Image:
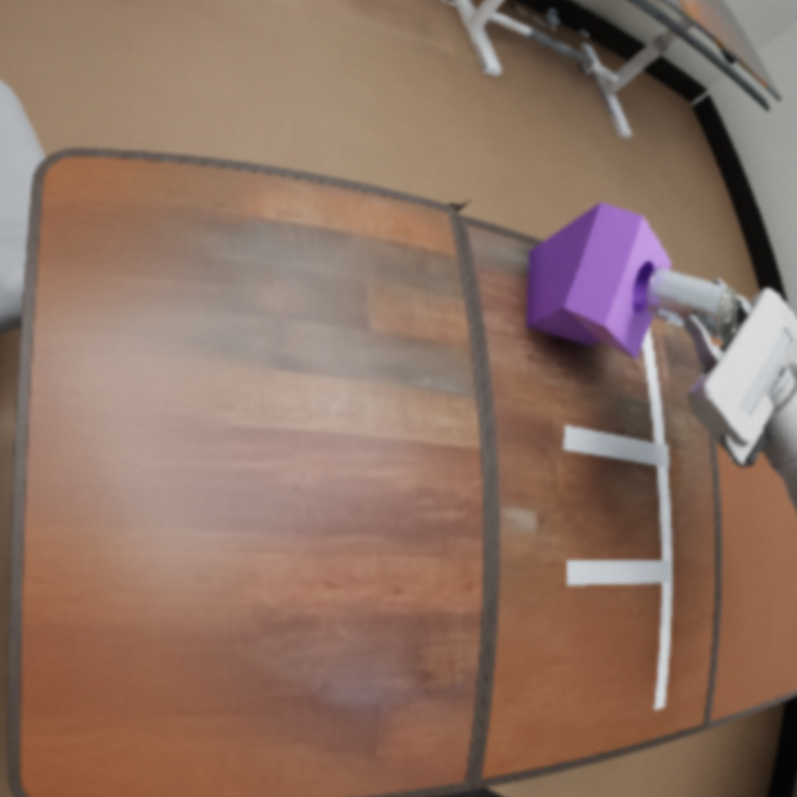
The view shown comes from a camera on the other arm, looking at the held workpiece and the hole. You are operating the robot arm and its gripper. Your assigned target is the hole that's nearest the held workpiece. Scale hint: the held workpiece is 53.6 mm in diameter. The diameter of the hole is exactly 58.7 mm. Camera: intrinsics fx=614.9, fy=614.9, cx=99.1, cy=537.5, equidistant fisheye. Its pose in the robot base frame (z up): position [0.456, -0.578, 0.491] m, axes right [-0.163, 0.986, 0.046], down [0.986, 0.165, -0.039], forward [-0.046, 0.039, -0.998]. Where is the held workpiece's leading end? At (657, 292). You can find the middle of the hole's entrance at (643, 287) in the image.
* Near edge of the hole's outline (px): (634, 283)
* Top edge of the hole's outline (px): (650, 261)
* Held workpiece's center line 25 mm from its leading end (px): (676, 298)
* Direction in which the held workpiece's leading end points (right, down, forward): [-0.24, -0.46, 0.86]
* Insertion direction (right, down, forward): [-0.33, -0.55, 0.77]

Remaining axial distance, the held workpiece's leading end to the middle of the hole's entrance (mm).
Unclear from this far: roughly 0 to 43 mm. A closer look would help.
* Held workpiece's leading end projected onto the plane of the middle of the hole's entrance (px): (643, 287)

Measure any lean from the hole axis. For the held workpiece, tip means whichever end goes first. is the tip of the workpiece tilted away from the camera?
yes

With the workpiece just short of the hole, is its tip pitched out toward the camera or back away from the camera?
Back away from the camera

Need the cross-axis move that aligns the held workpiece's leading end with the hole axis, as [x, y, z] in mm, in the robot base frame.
[0.4, 0.5, -0.5]

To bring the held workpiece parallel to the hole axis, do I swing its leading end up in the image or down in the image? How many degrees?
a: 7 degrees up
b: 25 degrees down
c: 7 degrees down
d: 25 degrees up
a

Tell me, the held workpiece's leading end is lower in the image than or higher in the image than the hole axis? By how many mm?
Unclear from this view: somewhere between 6.0 mm higher and 4.0 mm lower. I'd look again from closer, or from another side.

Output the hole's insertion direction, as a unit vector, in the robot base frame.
[-0.53, -0.39, -0.76]

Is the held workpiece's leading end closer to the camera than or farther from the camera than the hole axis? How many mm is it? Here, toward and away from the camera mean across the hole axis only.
Can't tell exactly from this view: probably between 14.0 mm closer and 13.0 mm farther. I'd look again from closer, or from another side.
